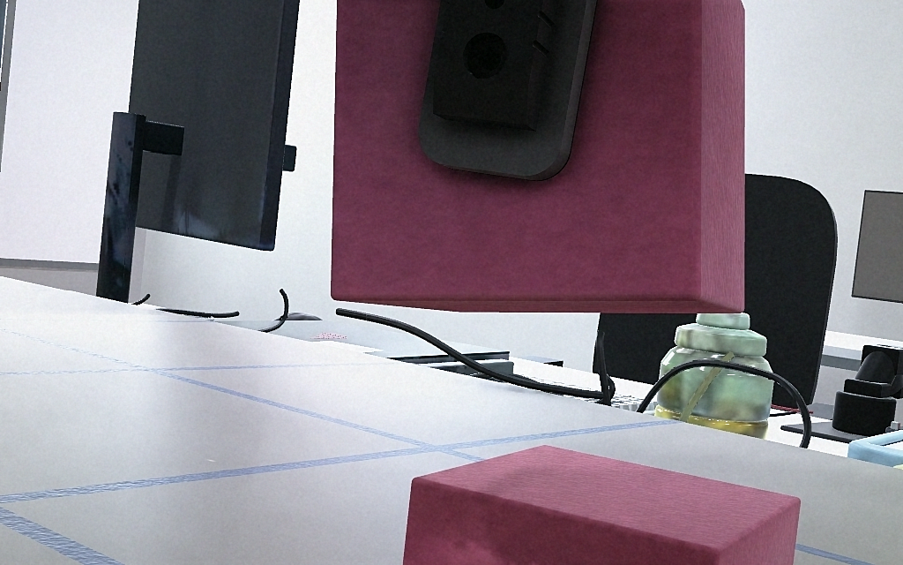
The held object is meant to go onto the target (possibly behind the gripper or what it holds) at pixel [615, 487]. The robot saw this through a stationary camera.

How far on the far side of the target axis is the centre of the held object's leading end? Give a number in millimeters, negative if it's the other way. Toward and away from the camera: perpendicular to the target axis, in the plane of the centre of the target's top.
-28

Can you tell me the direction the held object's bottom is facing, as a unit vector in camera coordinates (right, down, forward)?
[-0.02, 1.00, -0.05]

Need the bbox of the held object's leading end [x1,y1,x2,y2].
[328, 300, 745, 313]

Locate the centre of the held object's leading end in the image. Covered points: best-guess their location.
(555, 307)

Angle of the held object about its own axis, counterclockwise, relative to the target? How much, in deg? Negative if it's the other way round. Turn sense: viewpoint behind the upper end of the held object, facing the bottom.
+9

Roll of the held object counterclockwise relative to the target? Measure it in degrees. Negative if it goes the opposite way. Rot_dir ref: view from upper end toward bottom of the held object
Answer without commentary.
+9

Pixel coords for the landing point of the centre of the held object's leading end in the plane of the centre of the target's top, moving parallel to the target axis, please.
(532, 509)

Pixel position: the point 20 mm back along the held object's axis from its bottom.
(556, 191)

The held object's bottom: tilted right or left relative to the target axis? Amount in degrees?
Right, 6°

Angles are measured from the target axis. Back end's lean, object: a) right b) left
b

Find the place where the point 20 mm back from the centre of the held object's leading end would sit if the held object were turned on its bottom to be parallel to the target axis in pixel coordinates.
(568, 191)

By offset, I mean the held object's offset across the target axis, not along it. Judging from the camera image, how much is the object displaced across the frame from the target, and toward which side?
15 mm toward the left

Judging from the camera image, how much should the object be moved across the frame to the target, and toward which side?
15 mm toward the right

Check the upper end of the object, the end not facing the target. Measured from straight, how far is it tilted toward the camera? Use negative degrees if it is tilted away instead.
-5°

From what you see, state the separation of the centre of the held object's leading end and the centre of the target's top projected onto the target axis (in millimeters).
35 mm

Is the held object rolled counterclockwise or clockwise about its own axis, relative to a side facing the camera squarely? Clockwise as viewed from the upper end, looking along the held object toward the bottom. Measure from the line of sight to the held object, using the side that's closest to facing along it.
Clockwise
